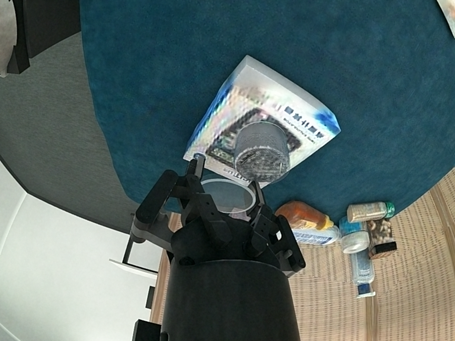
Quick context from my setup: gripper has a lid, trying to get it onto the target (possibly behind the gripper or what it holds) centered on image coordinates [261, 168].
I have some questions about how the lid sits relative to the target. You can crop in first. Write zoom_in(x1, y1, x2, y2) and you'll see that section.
zoom_in(140, 90, 350, 300)
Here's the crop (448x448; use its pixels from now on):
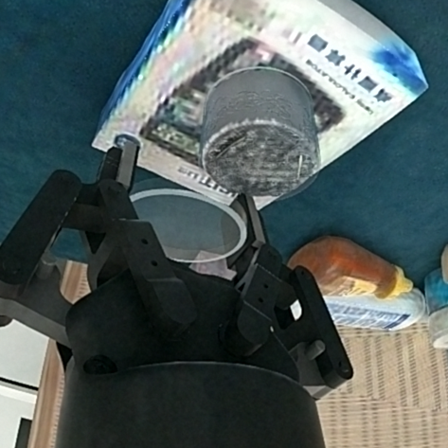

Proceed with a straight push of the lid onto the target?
No. Shift the lid 34.1 mm right and 11.7 mm to the near side. Then push it straight on.
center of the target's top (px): (259, 167)
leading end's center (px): (181, 218)
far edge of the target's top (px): (253, 203)
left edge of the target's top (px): (197, 163)
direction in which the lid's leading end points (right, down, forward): [0.14, -0.76, 0.63]
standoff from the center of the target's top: 23.5 mm
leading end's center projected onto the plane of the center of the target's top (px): (187, 178)
